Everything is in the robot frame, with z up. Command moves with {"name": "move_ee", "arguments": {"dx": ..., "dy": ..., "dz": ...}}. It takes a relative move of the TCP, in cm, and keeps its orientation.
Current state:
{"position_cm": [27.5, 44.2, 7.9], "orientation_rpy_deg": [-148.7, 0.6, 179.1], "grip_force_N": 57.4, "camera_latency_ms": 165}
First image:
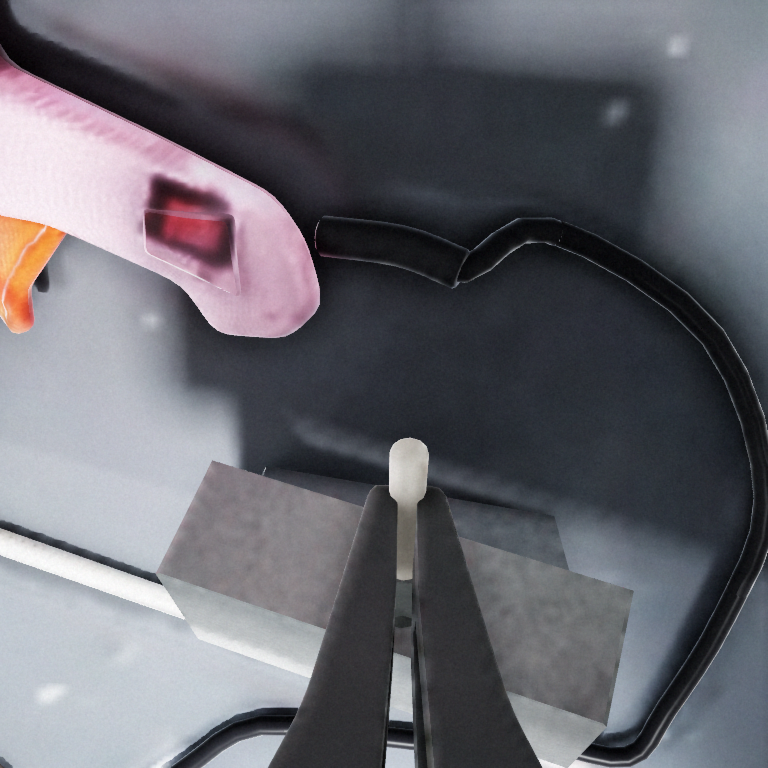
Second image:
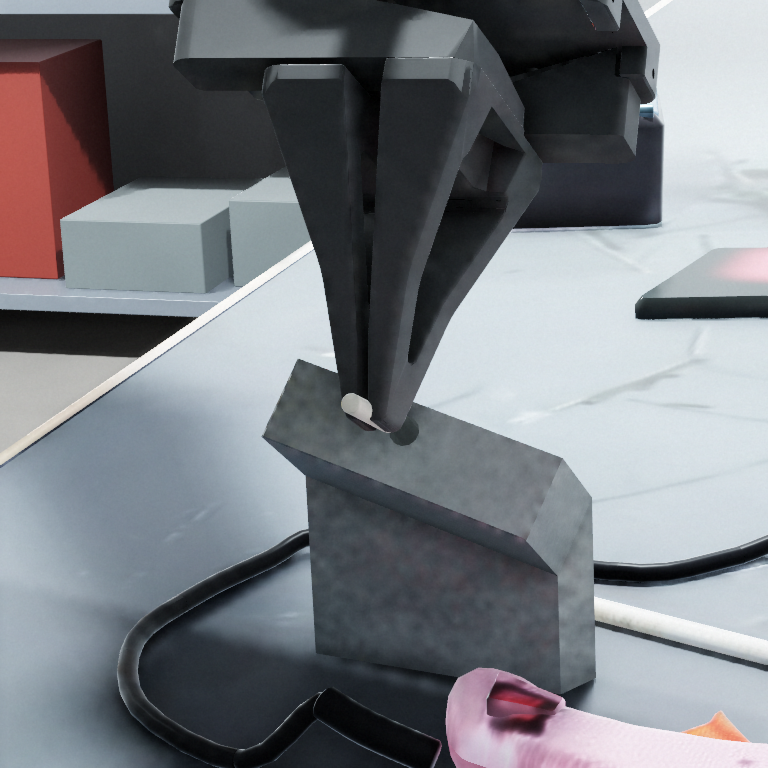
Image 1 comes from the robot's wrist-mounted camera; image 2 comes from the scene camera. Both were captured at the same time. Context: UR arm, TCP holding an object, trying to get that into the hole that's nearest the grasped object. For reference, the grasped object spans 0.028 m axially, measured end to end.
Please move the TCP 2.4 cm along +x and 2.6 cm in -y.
{"name": "move_ee", "arguments": {"dx": 2.4, "dy": -2.6, "dz": 0.0}}
